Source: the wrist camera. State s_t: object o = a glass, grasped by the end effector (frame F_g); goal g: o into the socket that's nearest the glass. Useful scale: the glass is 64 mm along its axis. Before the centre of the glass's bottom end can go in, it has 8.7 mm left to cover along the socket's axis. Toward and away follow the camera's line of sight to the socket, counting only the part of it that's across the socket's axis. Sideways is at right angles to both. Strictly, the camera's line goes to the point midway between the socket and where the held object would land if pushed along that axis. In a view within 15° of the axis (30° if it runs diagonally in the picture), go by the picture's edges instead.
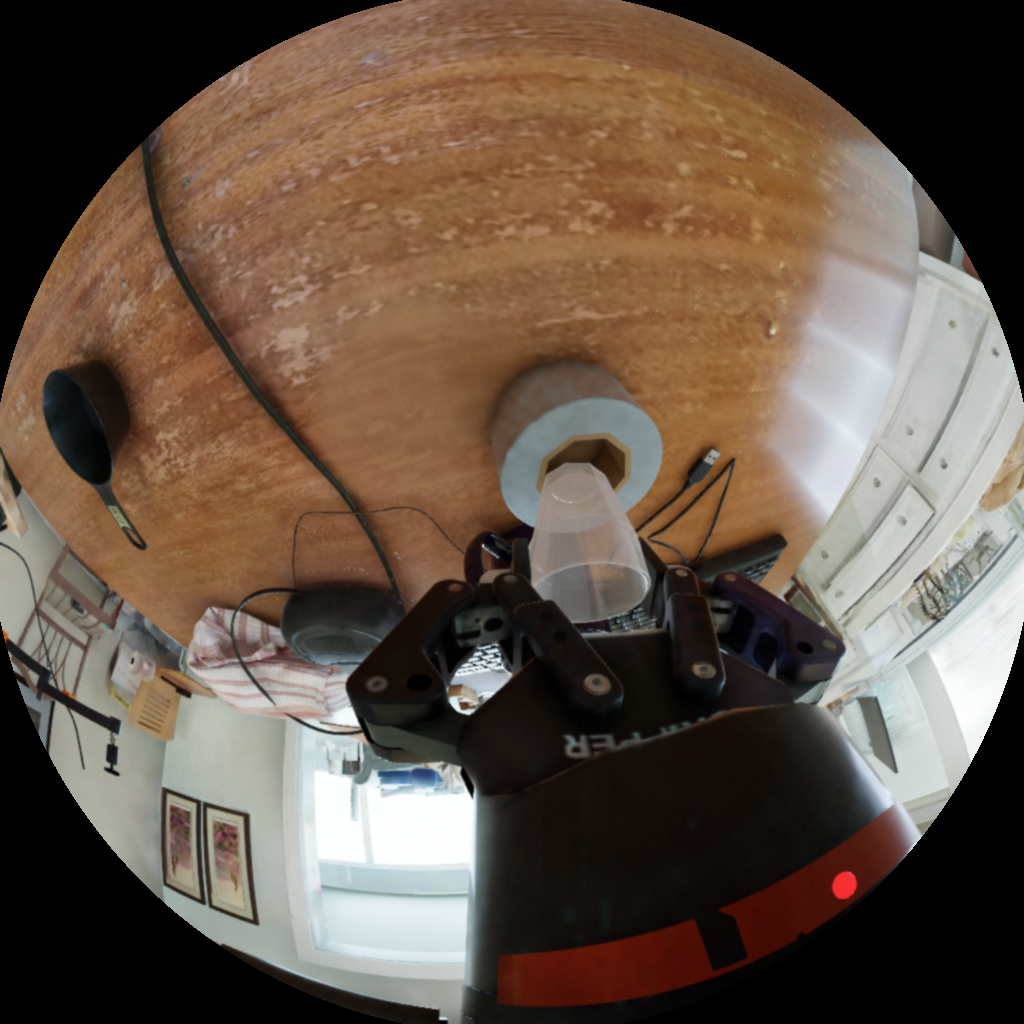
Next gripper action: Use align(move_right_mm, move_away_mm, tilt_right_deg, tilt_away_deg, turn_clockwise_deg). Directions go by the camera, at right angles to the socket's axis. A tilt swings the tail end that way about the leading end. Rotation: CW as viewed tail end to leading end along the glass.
align(7.9, 4.4, 9, 1, 0)

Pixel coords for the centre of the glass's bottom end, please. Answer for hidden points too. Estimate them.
[574, 486]

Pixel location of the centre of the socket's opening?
[585, 475]

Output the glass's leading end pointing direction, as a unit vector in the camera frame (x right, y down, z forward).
[0.01, -0.74, 0.67]

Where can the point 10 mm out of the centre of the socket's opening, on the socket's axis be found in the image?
[591, 487]

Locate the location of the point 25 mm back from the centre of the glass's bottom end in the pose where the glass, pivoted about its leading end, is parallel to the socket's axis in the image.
[588, 520]

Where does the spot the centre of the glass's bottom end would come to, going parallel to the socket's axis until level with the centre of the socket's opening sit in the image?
[569, 475]
